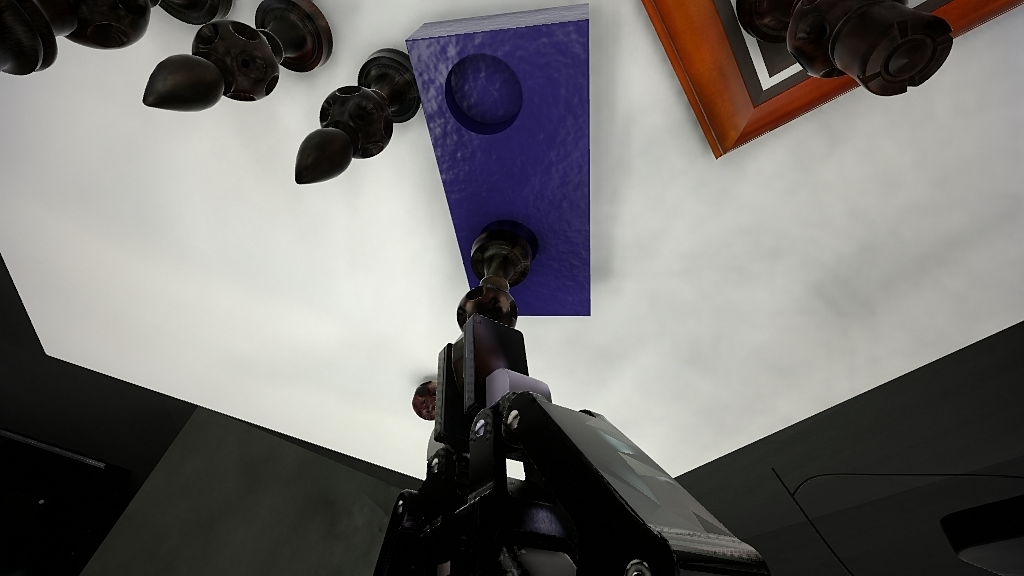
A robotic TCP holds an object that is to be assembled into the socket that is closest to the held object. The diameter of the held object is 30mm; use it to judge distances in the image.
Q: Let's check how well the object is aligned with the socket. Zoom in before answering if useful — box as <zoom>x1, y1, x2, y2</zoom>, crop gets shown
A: <zoom>400, 170, 590, 360</zoom>
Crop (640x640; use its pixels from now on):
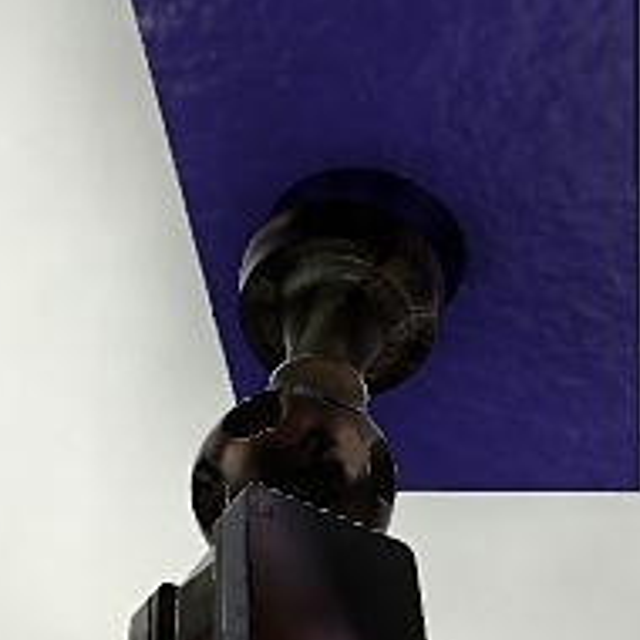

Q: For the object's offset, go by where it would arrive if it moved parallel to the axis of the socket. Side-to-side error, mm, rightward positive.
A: -1.9 mm

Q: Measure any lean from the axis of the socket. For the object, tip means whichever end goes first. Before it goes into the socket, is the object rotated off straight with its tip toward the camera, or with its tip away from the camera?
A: It's rotated with its tip away from the camera.

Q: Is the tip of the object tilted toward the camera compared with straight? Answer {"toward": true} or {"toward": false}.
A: {"toward": false}

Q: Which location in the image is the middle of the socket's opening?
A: (363, 253)

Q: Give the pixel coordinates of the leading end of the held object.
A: (343, 284)

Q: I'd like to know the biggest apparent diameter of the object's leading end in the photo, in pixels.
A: 204

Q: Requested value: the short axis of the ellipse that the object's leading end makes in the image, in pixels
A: 167

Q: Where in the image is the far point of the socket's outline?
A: (346, 329)

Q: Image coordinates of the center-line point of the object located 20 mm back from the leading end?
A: (327, 366)

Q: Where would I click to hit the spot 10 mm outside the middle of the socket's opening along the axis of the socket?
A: (354, 295)

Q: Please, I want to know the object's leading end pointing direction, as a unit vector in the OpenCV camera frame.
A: [0.09, -0.62, 0.78]

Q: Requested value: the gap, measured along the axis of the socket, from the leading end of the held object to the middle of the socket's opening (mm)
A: 8.1

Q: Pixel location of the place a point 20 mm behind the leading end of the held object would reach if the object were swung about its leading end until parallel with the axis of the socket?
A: (323, 375)

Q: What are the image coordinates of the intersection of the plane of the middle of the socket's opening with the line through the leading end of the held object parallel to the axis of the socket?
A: (351, 250)

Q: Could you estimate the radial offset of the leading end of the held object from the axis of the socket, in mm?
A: 1.9
